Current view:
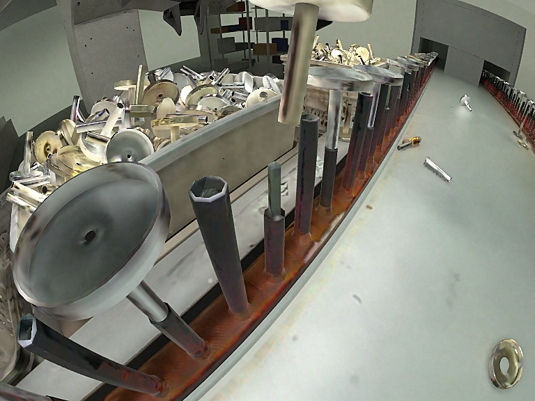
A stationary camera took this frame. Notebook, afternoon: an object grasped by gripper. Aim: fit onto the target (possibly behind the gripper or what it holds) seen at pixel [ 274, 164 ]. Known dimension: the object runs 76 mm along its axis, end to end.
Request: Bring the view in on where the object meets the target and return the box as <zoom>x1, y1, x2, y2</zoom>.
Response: <zoom>210, 70, 350, 210</zoom>
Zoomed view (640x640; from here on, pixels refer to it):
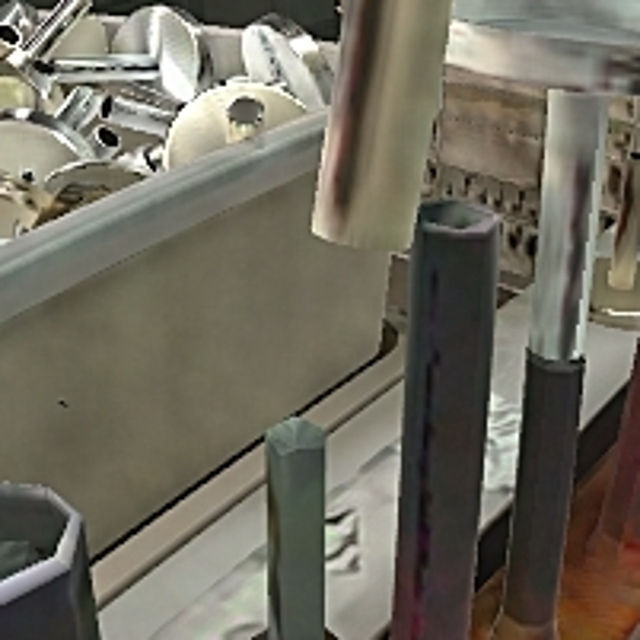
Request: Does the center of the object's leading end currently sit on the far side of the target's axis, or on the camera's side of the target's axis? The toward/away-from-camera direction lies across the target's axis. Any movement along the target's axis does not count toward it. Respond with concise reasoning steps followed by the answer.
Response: Lower end at (361, 236), target at (295, 432)
Gap along the axis ≈ 27.3 mm
Pushed straight on, it lands at (357, 420)
Its miss has a component of 12.4 px away from the camera
Scale that way ≈ 4.13 px/mm
Offset = 12.4 / 4.13 = 3.0 mm
So: far side
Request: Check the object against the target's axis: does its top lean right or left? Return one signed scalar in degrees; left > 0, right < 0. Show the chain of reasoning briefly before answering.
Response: Lower end at (361, 236)
20 mm back along its center line: (387, 77)
If it were straight, that would be at (363, 80)
The difference has a component of 25.4 px right
At about 8.68 px/mm, that's 25.4 / 8.68 = 2.9 mm
Its top leans asin(2.9 / 20) = 8° that way, so its lower end points left
So: -8
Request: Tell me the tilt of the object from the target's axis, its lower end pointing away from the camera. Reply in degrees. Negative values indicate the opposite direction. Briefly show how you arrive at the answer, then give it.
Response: If it were straight, the object would be seen about 66° from end-on
It's seen about 77° from end-on
Its top leans 77 - 66 = 11° away from the camera, so its lower end points towards the camera
So: -11
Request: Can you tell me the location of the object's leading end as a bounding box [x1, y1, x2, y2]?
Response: [311, 223, 410, 251]
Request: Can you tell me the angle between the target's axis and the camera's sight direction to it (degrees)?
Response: 56°
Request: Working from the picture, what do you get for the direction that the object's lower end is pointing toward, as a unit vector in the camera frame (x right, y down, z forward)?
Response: [-0.13, 0.83, 0.54]
